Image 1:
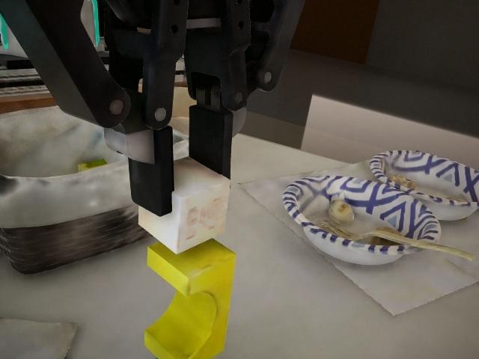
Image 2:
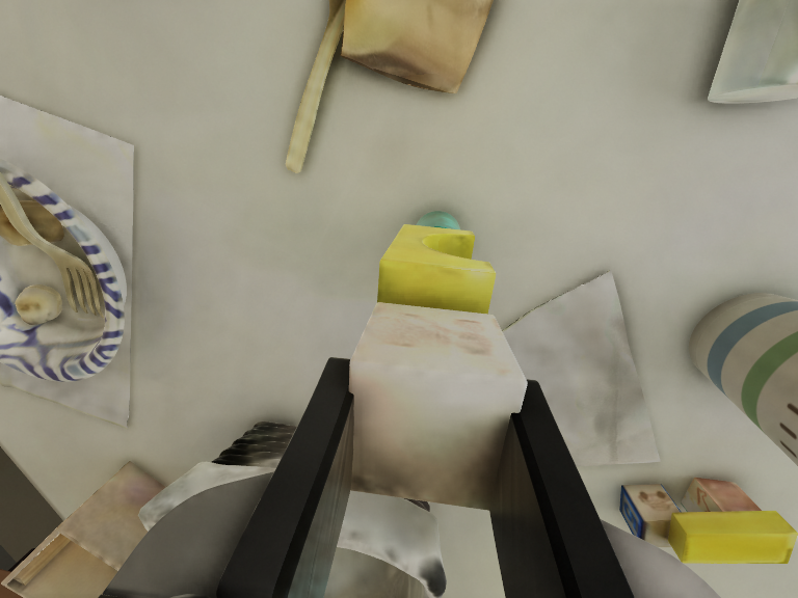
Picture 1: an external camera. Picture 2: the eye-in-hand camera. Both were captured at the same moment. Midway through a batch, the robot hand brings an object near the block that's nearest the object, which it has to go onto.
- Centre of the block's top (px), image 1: (192, 250)
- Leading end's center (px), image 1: (181, 228)
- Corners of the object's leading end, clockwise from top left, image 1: (137, 224), (185, 206), (224, 233), (176, 255)
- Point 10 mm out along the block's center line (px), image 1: (193, 231)
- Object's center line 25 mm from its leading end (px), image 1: (185, 181)
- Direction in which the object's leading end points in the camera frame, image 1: [-0.13, 0.88, 0.47]
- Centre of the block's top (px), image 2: (430, 318)
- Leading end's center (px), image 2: (428, 359)
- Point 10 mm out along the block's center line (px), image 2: (429, 335)
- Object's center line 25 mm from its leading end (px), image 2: (427, 428)
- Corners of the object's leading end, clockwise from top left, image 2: (376, 301), (494, 313), (475, 412), (370, 398)
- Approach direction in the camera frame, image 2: [0.11, -0.36, 0.92]
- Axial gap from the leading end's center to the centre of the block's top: 8 mm
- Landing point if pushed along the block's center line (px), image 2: (429, 344)
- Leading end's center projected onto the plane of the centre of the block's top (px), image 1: (180, 242)
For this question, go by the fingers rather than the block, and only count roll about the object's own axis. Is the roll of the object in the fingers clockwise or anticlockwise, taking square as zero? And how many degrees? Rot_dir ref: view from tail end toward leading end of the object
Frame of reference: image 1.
Clockwise, 1°
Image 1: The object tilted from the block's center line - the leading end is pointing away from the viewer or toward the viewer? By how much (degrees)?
Away, 3°
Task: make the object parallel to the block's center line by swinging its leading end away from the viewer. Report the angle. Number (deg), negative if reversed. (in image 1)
-3
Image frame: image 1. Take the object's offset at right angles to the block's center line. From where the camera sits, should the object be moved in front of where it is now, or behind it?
in front
